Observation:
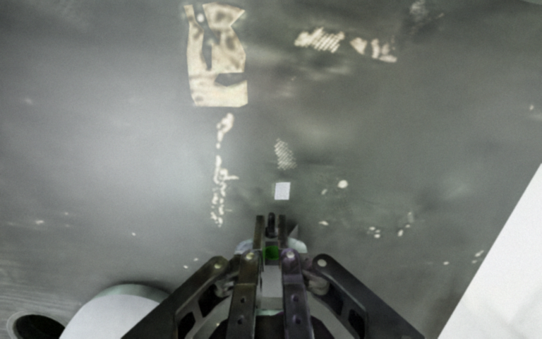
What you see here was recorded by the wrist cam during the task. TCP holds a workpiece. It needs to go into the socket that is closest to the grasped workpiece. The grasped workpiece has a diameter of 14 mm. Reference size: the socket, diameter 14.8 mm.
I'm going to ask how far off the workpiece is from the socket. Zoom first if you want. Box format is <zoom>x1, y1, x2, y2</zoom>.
<zoom>230, 190, 330, 290</zoom>
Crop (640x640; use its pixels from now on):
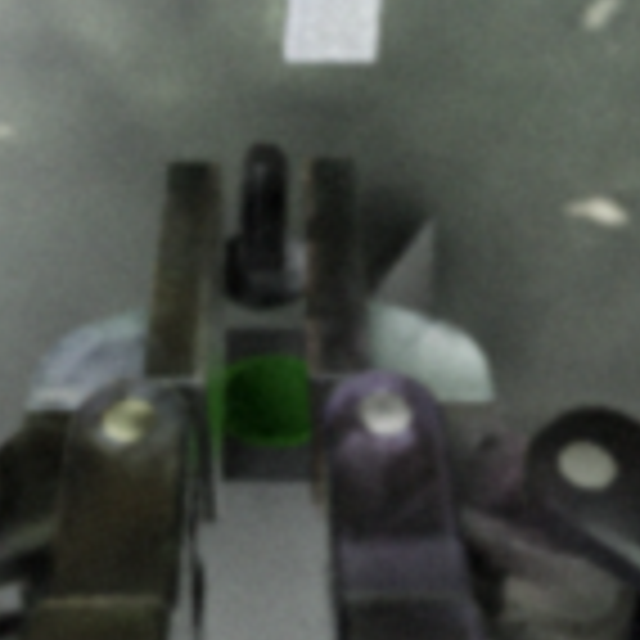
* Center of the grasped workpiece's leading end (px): [261, 291]
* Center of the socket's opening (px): [274, 399]
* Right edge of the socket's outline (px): [329, 398]
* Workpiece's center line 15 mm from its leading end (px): [263, 197]
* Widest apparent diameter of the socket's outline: 110 px
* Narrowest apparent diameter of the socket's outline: 77 px
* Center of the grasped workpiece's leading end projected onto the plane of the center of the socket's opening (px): [261, 387]
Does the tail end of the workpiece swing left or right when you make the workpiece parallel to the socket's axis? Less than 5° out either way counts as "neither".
neither
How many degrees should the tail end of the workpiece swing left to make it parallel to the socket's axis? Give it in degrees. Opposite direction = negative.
1
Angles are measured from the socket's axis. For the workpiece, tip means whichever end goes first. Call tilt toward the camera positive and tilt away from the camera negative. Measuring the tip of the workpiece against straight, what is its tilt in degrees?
-4°
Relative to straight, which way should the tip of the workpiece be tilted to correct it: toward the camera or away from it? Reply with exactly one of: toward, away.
toward
